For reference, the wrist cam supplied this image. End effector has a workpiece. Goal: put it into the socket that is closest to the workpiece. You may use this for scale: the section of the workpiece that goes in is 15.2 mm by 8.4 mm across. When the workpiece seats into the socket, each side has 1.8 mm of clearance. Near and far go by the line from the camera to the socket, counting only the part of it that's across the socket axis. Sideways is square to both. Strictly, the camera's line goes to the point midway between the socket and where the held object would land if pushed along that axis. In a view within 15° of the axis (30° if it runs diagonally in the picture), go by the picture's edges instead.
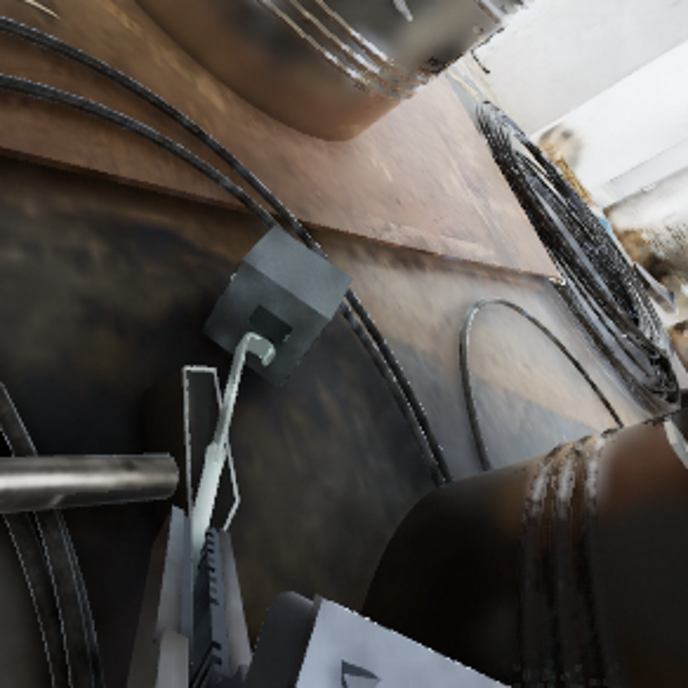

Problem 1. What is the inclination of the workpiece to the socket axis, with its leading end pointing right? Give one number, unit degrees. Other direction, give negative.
-15

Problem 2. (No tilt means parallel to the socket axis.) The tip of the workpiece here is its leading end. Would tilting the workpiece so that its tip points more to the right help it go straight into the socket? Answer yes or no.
yes

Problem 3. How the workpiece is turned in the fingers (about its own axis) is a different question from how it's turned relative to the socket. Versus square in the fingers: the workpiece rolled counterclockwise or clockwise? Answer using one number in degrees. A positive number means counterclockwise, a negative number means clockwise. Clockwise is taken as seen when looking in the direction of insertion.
+1

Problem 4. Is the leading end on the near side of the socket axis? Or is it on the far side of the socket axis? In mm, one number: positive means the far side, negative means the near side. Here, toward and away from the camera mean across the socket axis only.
+1.9

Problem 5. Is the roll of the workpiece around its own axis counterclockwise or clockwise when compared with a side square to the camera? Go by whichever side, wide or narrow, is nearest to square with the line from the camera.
Clockwise
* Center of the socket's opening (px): (270, 324)
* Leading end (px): (257, 343)
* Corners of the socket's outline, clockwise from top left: (258, 303), (293, 328), (281, 345), (247, 321)
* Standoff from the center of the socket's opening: 13.2 mm
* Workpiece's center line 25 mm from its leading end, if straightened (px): (233, 376)
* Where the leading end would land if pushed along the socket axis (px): (268, 327)
